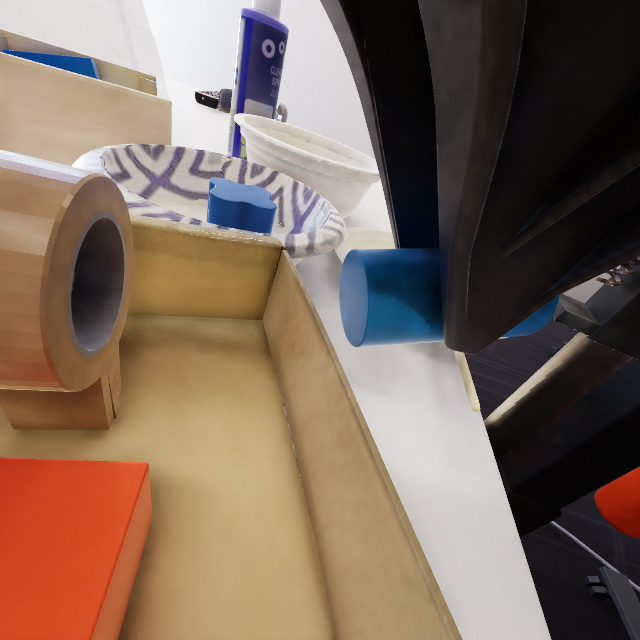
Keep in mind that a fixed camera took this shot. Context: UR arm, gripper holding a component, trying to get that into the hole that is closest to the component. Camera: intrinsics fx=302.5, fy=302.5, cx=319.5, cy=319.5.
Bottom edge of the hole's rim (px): (95, 349)
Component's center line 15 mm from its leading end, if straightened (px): (394, 305)
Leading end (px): (351, 298)
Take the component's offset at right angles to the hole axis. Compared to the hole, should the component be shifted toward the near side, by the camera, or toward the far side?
Toward the near side, 2 mm.
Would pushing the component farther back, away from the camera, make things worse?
Yes
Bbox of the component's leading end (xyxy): [338, 249, 368, 347]
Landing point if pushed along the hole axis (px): (108, 259)
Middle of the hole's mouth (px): (102, 285)
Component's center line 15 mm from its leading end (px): (397, 297)
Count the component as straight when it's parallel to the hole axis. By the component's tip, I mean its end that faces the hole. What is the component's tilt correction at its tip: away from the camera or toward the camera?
The tip needs 7° toward the camera.
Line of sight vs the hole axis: 72°
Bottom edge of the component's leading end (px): (352, 347)
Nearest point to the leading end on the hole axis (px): (350, 319)
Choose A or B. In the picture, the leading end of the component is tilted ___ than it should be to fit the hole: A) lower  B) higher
A
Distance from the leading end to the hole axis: 0.006 m
